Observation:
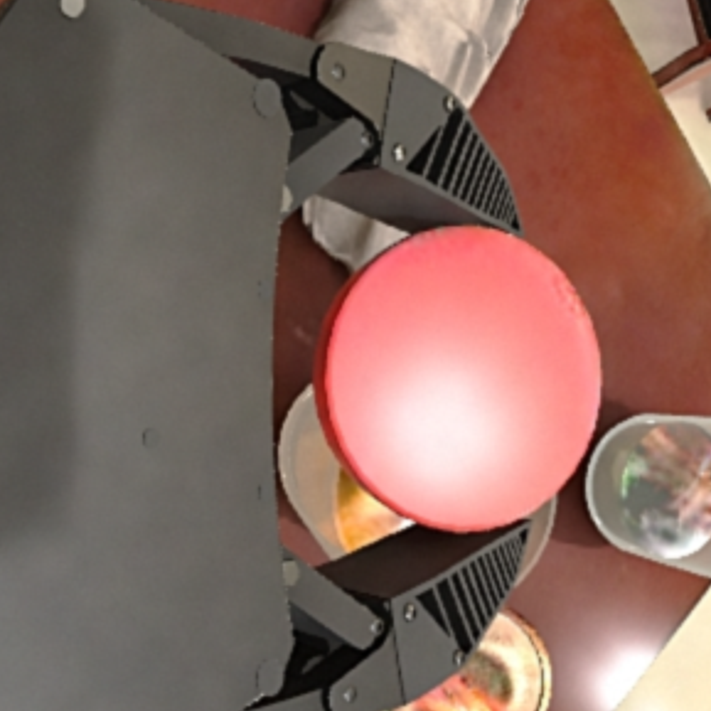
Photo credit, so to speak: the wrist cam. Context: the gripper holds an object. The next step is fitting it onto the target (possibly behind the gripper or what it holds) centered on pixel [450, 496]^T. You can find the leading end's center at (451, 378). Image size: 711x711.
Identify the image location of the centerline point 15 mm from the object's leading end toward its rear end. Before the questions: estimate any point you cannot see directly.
(473, 378)
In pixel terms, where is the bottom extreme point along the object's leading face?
(425, 520)
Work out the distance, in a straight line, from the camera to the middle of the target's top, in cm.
18.4 cm
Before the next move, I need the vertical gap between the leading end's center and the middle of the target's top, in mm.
5 mm
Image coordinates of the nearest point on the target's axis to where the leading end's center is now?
(456, 499)
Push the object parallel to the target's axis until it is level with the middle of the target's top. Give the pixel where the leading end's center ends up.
(446, 378)
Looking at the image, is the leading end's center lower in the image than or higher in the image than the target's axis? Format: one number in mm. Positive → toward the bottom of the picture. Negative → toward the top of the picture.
-29
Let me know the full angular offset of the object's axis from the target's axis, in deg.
0.3°
